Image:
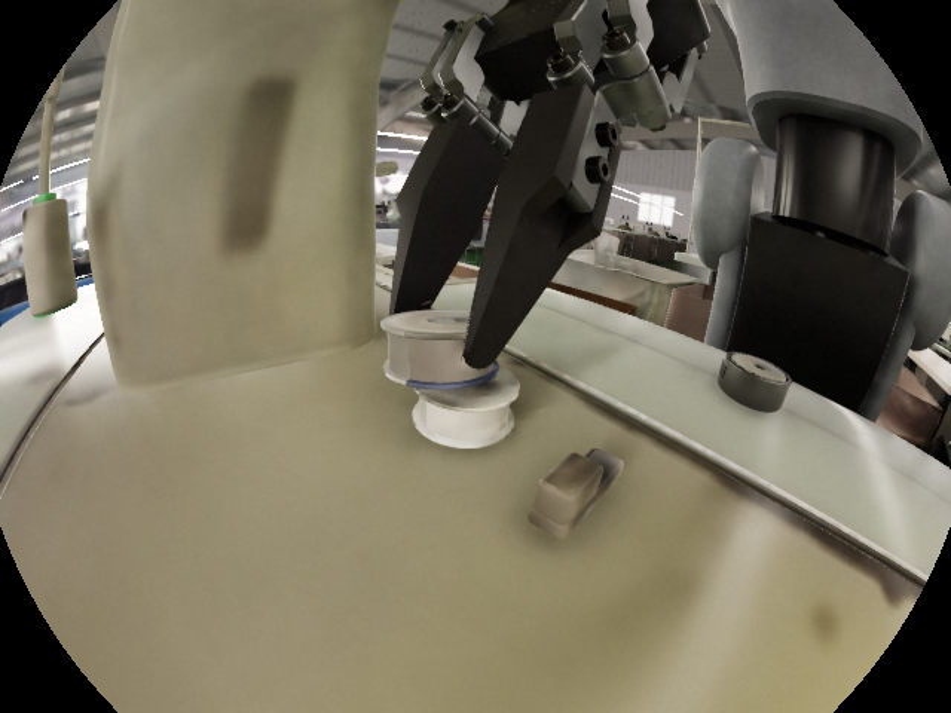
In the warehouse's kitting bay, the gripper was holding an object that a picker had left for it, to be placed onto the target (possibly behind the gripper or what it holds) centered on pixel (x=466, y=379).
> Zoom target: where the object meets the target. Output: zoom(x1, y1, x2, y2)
zoom(240, 220, 530, 510)
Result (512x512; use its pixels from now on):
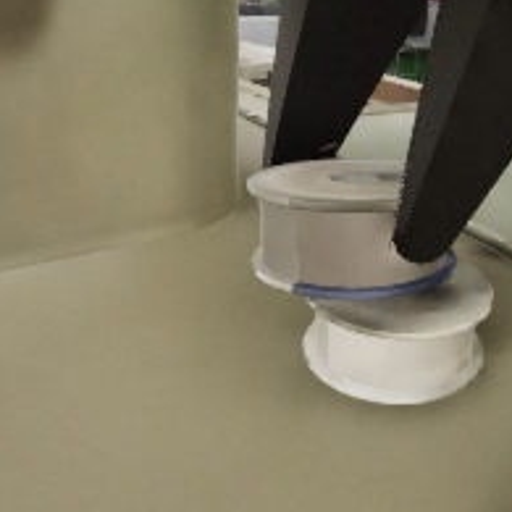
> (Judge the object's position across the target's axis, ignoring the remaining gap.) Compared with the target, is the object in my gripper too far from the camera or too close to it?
It's too close to the camera.
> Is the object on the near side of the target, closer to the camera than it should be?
Yes
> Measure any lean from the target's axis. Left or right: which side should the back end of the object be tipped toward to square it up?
Right
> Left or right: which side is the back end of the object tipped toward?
Left
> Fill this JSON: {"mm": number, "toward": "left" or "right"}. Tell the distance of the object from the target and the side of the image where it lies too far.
{"mm": 6.0, "toward": "left"}
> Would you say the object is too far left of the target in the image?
Yes
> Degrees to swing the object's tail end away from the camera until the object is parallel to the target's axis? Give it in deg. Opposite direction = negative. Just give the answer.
-6
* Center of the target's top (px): [399, 282]
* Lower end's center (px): [354, 261]
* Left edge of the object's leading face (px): [254, 259]
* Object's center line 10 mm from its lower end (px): [354, 183]
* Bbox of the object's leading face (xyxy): [252, 231, 455, 301]
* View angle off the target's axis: 63°
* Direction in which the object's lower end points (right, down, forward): [-0.03, 0.95, 0.30]
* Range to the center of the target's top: 8.2 cm
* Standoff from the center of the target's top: 4.3 mm
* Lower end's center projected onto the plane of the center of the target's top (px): [352, 291]
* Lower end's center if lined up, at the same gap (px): [401, 252]
